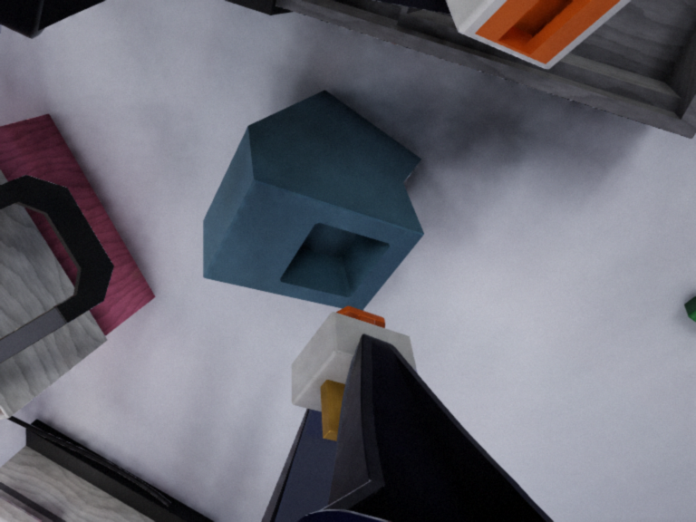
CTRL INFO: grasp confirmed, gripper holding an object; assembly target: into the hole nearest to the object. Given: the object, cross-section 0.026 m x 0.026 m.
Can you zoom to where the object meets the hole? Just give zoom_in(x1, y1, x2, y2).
zoom_in(200, 180, 440, 420)
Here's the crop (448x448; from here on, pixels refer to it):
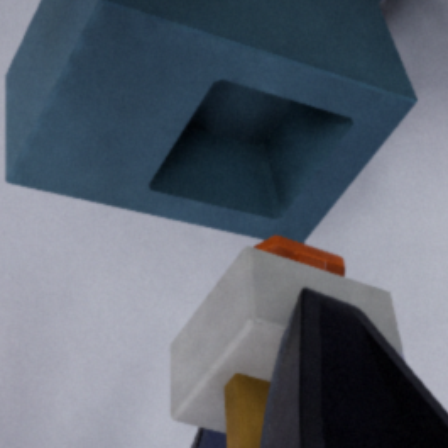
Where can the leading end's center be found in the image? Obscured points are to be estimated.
(276, 285)
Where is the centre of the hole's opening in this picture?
(250, 154)
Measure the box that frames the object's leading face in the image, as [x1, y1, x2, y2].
[200, 227, 353, 336]
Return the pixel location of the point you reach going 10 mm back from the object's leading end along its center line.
(281, 335)
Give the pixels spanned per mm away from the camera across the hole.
4.0
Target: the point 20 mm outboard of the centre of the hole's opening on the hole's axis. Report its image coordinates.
(271, 245)
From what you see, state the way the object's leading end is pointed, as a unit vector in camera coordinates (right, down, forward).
[-0.08, -0.67, 0.74]
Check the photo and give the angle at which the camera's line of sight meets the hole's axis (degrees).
46.7
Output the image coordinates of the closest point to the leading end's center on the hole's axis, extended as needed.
(274, 259)
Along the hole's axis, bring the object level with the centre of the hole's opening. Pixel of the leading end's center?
(252, 181)
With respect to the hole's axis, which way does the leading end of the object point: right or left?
right
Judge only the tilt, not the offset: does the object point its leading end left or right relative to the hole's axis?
right
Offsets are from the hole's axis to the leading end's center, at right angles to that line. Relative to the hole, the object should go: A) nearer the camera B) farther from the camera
A
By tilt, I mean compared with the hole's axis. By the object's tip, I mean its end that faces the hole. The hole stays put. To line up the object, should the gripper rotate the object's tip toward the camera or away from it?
Rotate the tip 4.8° toward the camera.
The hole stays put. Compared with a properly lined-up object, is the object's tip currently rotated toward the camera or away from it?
The tip is rotated 4.8° away from the camera.
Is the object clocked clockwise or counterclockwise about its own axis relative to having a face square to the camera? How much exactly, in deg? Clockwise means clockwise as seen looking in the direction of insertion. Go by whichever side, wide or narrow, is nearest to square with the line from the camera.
33.4 degrees clockwise
